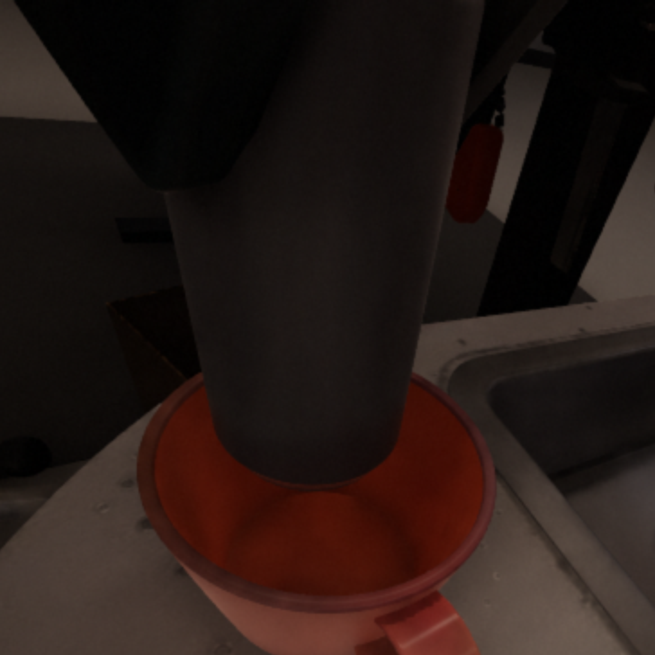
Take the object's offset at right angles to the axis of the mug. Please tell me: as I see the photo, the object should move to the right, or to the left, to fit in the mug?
To the right
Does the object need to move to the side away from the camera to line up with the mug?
No
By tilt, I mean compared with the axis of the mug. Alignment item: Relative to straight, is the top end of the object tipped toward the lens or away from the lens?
The top end is tipped 1.6° away from the lens.
